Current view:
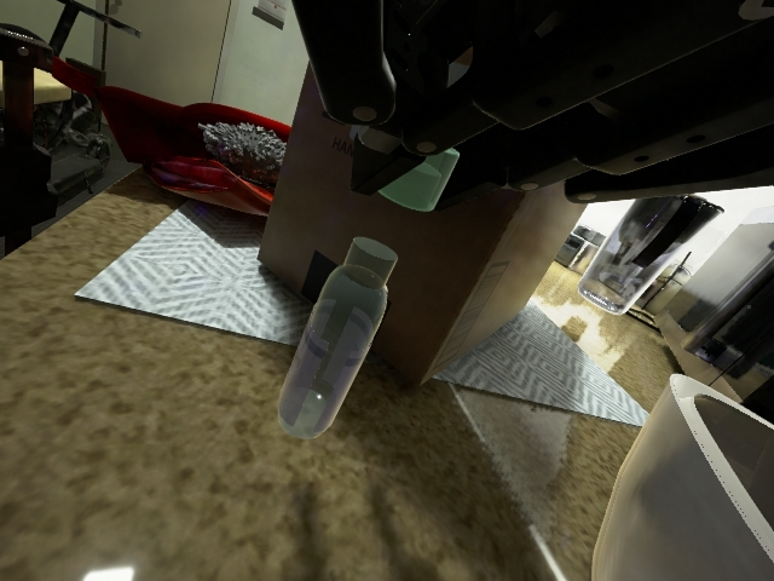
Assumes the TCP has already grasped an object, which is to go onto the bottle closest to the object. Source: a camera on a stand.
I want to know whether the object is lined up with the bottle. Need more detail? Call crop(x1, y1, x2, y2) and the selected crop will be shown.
crop(340, 140, 490, 290)
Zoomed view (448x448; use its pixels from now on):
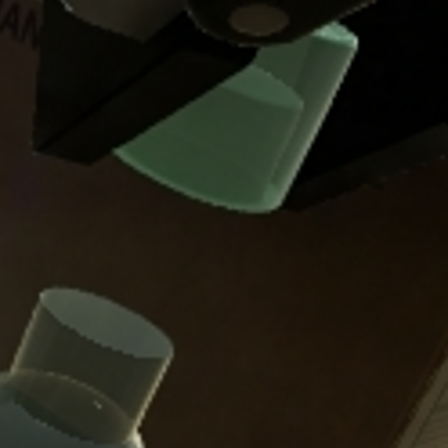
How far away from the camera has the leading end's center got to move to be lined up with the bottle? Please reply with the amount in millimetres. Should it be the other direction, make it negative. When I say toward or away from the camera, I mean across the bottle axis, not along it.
1.1
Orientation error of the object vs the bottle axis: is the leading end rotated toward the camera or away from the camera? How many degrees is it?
Away, 8°
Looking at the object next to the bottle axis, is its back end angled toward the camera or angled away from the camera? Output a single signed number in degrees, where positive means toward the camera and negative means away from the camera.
8
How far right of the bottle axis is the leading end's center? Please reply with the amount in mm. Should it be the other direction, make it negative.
1.3
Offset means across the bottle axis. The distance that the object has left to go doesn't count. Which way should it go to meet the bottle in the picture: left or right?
Left
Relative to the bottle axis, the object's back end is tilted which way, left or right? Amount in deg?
Left, 2°
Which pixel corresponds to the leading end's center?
[189, 164]
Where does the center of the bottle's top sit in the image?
[108, 322]
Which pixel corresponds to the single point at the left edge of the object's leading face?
[97, 124]
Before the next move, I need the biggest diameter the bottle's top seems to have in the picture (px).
145 px
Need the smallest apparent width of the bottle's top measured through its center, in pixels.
44 px
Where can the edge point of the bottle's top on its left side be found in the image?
[41, 291]
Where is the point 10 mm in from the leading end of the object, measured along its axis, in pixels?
[222, 85]
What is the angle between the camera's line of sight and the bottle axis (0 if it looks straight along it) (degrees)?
73°
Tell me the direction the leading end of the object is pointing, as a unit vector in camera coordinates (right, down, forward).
[-0.36, 0.78, 0.51]
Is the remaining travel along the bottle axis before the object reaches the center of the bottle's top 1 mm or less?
No
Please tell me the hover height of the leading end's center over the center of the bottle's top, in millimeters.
22.9 mm
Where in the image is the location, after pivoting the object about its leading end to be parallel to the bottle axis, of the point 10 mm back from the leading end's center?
[224, 85]
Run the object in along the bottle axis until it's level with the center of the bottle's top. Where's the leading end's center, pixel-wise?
[116, 328]
